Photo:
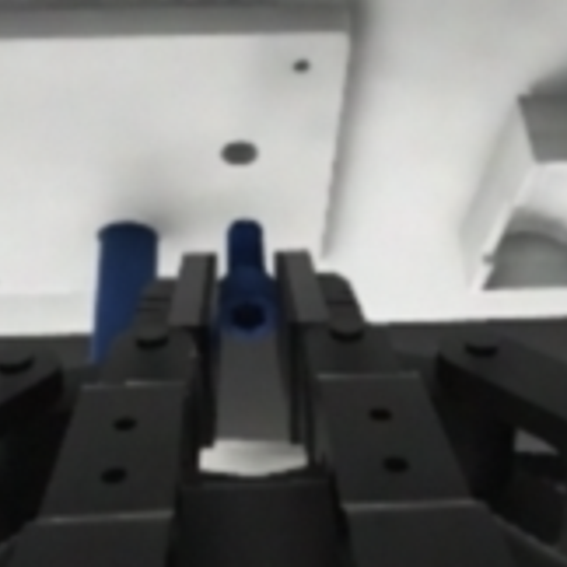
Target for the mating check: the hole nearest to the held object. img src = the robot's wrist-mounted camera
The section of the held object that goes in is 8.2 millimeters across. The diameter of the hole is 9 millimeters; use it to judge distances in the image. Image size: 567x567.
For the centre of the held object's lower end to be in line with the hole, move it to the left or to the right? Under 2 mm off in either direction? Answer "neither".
neither
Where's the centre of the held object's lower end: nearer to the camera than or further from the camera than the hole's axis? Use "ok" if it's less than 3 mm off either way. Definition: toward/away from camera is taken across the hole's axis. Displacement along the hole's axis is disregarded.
ok
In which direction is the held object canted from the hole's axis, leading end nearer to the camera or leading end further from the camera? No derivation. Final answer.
Further
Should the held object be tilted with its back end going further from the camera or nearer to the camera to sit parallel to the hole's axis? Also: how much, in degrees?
Further, 23°
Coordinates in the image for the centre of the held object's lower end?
(244, 232)
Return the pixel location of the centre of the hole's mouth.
(240, 153)
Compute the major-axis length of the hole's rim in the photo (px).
37 px
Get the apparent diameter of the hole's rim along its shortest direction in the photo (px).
23 px
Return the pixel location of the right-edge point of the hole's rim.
(258, 153)
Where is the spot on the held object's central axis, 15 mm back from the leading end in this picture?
(246, 273)
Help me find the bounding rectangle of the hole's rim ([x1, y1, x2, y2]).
[221, 142, 258, 165]
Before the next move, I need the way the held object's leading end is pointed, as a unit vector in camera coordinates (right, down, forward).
[-0.05, -0.58, 0.81]
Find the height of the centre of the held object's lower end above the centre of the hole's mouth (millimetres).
22.3 mm
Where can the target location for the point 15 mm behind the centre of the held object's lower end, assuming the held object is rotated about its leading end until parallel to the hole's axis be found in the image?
(246, 291)
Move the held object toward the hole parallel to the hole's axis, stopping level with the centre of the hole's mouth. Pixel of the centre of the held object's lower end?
(242, 153)
